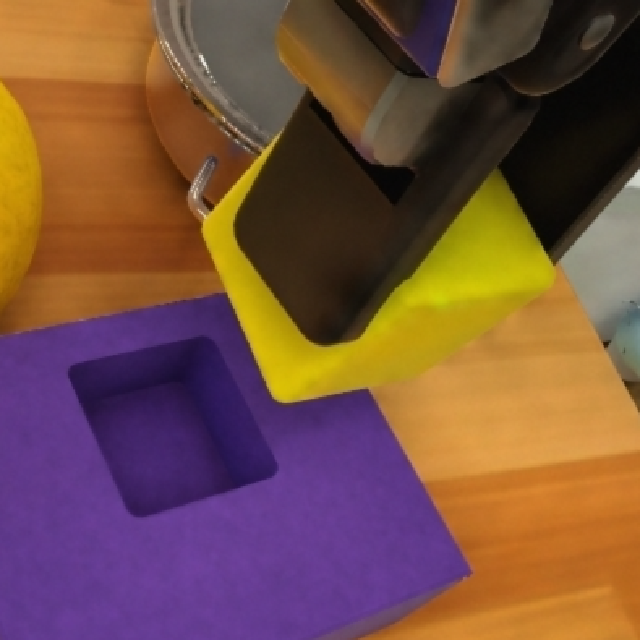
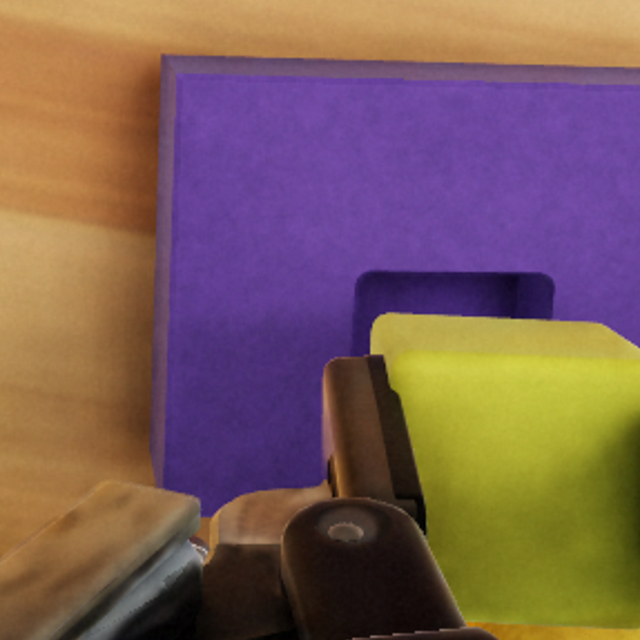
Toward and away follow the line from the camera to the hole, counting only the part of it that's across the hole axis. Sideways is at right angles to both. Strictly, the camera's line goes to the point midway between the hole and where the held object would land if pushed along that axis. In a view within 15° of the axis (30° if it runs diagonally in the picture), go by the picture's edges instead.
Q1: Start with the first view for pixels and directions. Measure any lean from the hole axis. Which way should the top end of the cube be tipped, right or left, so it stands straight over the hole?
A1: It should be tipped left.
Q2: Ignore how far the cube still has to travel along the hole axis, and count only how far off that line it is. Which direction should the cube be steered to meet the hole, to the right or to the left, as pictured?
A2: It should be steered to the left.
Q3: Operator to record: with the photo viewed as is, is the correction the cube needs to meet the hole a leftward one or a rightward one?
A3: Leftward
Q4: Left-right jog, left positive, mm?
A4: 7.1 mm
